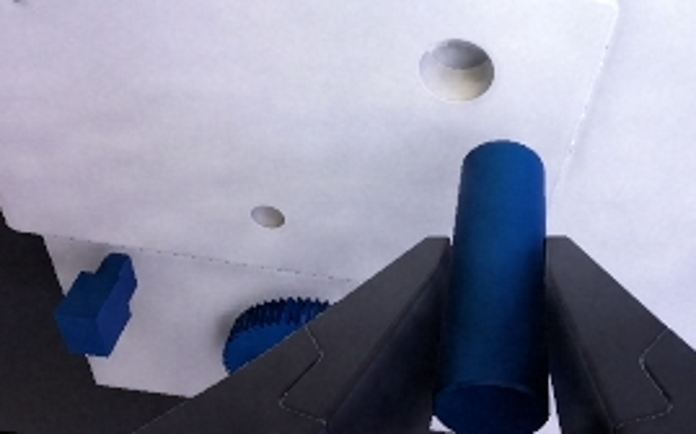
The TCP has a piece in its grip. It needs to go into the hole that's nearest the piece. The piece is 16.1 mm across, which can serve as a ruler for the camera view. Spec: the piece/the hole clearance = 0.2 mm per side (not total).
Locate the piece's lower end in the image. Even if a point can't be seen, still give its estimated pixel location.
[503, 170]
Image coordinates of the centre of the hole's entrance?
[456, 72]
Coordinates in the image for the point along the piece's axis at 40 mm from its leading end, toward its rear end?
[493, 354]
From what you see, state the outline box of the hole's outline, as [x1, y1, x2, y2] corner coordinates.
[419, 40, 493, 102]
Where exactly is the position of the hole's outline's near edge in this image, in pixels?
[458, 40]
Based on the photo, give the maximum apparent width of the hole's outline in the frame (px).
75 px
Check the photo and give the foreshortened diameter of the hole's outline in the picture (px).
62 px
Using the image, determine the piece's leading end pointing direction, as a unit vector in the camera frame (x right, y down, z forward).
[0.06, -0.63, 0.77]
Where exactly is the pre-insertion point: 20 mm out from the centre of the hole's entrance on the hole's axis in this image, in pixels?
[448, 128]
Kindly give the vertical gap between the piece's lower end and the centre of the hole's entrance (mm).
28.9 mm
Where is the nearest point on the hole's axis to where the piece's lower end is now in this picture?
[444, 157]
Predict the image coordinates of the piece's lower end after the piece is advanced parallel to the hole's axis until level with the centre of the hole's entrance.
[506, 84]
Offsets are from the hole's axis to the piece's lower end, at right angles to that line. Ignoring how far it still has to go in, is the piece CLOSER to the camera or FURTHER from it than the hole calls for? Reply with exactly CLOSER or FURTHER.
FURTHER
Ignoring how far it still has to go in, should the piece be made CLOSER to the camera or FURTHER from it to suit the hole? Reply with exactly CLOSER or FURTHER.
CLOSER
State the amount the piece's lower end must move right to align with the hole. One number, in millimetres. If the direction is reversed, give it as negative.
-11.4
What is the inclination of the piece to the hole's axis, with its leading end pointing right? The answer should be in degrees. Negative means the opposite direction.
+0.7
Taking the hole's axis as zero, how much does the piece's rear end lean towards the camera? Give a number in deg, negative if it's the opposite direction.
+0.1
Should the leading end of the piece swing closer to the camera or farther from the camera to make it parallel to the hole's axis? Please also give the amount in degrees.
closer, 0.1°
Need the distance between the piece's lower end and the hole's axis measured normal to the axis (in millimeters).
11.6 mm
